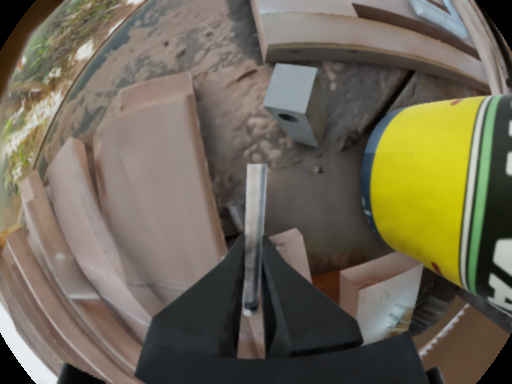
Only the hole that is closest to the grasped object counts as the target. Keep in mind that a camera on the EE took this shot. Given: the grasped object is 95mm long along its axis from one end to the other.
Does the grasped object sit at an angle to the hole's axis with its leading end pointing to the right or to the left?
Left

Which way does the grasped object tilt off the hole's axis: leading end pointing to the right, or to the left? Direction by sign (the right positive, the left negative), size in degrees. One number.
-15

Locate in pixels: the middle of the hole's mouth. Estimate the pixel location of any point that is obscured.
(288, 118)

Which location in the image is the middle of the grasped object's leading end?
(257, 163)

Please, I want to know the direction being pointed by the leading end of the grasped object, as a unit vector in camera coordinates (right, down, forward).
[0.04, -0.99, -0.11]

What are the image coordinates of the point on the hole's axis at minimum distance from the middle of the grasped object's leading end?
(273, 168)

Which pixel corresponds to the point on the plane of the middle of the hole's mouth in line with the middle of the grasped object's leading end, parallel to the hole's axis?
(273, 113)

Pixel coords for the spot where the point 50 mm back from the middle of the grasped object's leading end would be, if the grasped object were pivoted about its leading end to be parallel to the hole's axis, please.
(231, 248)
